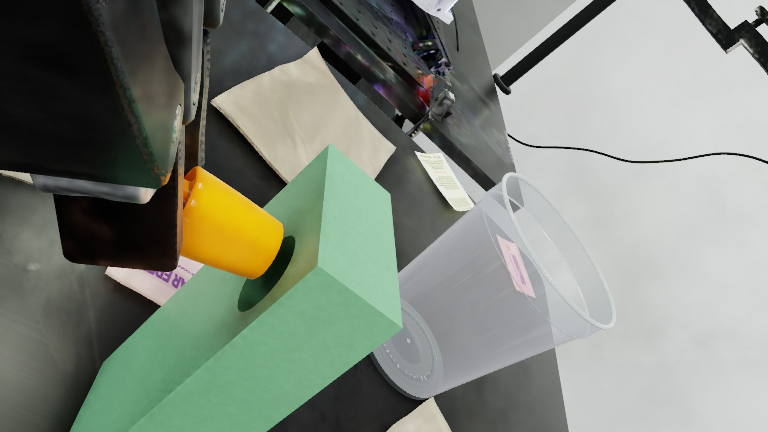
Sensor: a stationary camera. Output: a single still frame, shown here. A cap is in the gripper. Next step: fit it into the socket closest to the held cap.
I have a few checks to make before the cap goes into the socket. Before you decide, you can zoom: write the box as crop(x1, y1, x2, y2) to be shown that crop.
crop(130, 150, 340, 360)
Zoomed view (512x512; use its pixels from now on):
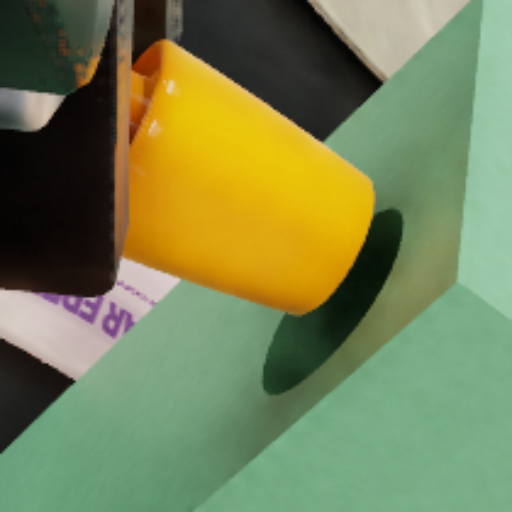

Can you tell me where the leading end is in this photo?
(332, 246)

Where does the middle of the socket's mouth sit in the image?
(332, 299)

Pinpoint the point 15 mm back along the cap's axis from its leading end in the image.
(194, 175)

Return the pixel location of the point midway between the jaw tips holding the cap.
(23, 150)

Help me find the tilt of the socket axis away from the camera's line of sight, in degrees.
72

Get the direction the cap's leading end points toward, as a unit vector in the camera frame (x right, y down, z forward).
[0.74, 0.46, 0.48]

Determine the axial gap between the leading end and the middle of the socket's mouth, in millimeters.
3.4

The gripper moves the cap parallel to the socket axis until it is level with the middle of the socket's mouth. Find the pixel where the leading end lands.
(359, 266)

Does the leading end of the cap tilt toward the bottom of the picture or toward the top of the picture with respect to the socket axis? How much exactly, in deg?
8 deg up

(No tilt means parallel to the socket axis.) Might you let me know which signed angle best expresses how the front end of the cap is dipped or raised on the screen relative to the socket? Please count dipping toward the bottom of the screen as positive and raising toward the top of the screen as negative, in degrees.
-8°

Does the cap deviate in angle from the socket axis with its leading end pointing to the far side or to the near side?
far side

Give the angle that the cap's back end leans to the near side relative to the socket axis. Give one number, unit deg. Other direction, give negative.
+4
